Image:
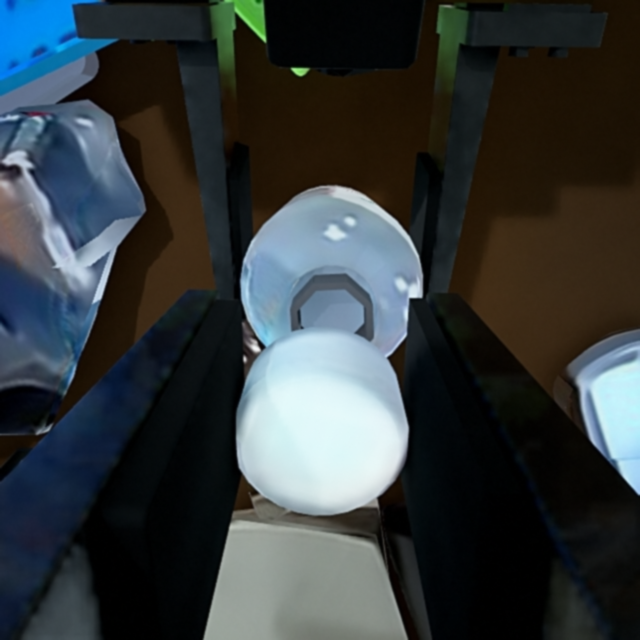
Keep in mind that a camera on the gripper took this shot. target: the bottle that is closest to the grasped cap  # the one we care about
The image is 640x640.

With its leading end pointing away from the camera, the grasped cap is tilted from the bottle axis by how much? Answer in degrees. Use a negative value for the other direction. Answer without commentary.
-4.5
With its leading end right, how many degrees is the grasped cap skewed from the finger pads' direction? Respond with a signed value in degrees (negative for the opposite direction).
0.4
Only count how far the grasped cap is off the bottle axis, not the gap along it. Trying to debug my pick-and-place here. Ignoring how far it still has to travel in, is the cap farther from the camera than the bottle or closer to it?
Farther
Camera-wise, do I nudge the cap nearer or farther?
nearer
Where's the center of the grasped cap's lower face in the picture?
[321, 399]
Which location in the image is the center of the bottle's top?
[332, 324]
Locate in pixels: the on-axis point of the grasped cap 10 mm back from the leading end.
[320, 436]
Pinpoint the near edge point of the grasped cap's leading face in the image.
[321, 326]
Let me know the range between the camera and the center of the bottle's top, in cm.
11.1 cm
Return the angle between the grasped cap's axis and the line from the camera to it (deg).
27.7°
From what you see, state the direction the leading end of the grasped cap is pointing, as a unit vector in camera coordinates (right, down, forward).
[0.02, -0.34, 0.94]
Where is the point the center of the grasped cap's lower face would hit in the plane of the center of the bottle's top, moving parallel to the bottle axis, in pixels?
[323, 334]
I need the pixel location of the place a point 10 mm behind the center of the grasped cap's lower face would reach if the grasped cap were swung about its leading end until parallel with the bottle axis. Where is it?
[321, 431]
